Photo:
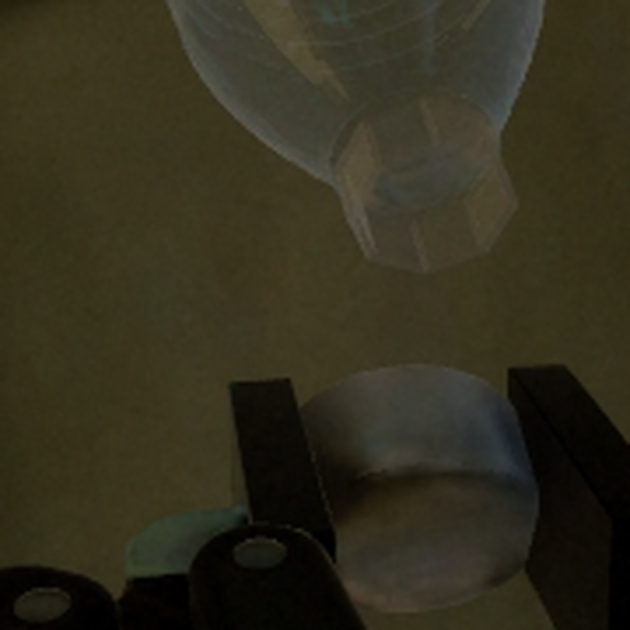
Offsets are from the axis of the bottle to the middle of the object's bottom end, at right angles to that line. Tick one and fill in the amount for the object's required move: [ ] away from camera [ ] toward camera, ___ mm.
Toward camera, 1.7 mm
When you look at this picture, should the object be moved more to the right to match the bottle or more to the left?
right
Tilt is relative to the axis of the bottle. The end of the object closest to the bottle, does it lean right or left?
It leans right.
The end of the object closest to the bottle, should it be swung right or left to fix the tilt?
It should be swung left.
